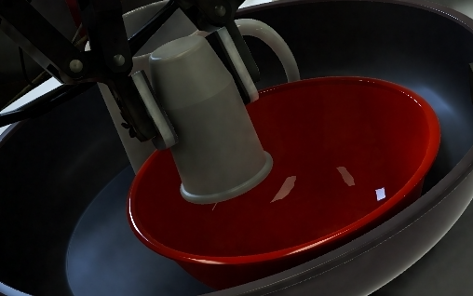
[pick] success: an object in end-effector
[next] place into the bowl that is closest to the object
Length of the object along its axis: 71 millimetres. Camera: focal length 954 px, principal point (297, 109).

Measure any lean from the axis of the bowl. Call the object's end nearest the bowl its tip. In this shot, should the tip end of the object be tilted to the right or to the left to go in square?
It should be tilted to the left.
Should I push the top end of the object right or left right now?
Right
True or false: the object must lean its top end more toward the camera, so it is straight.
True
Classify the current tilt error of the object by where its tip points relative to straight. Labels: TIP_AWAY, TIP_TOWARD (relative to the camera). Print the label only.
TIP_TOWARD
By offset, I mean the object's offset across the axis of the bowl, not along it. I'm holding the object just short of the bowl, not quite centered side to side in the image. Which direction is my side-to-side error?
Leftward.
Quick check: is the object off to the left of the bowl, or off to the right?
It's off to the left.
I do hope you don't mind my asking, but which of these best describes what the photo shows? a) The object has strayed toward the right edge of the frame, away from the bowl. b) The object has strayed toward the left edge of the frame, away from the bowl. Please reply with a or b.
b
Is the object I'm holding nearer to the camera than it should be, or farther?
It's nearer than it should be.
